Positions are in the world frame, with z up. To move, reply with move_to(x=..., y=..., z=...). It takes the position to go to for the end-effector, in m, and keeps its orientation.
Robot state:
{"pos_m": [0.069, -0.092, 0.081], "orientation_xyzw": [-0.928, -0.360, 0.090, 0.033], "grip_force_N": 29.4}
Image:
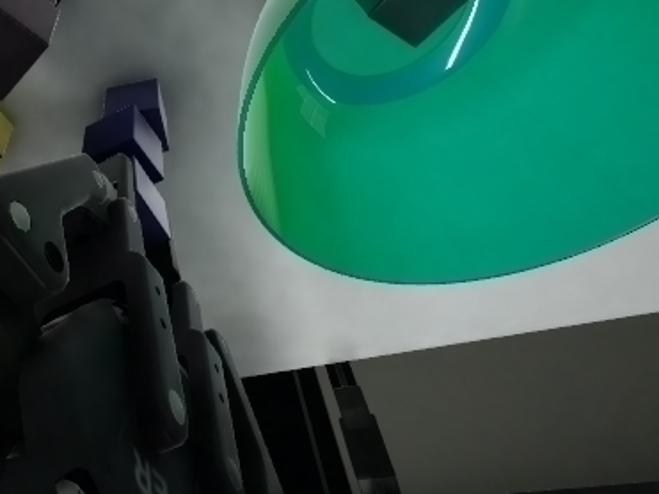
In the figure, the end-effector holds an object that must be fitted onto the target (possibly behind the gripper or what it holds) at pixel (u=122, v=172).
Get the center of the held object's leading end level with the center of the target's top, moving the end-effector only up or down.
move_to(x=0.069, y=-0.092, z=0.074)
